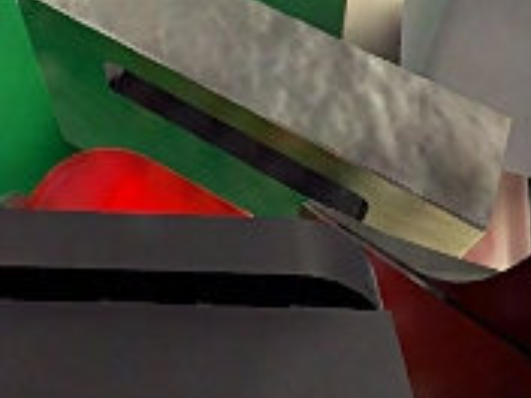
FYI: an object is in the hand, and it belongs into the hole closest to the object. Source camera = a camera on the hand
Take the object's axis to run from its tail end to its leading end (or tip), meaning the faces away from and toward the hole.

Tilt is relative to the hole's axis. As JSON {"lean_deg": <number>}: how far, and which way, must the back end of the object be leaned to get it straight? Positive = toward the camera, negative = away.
{"lean_deg": -12}
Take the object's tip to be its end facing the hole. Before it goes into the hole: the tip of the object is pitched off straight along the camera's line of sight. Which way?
Away from the lens
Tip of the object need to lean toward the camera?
Yes
